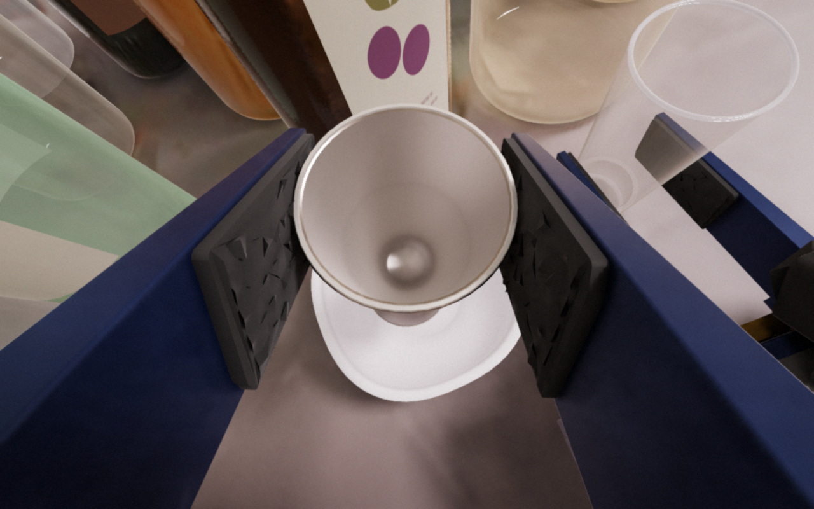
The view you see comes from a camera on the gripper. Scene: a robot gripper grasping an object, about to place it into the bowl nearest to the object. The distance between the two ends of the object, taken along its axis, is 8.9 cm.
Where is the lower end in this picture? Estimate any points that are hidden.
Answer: (406, 285)
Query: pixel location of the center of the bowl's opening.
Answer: (414, 284)
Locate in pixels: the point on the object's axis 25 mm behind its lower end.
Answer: (407, 273)
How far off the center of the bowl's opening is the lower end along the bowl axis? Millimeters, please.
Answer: Can't tell exactly when looking along the axis: roughly 7 to 26 mm. A side view would settle it.
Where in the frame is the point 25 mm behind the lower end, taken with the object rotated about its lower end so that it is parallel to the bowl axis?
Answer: (397, 271)
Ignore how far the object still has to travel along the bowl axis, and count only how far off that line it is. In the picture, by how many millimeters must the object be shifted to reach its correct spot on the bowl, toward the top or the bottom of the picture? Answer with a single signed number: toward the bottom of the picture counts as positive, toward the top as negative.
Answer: -4 mm
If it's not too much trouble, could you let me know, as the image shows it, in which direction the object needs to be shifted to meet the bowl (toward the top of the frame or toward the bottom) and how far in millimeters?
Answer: Toward the top of the frame, 4 mm
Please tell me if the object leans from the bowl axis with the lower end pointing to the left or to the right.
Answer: Left
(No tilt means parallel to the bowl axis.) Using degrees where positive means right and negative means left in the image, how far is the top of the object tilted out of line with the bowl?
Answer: 8°
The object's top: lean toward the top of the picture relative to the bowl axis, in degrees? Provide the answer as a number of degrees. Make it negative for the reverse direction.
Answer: -1
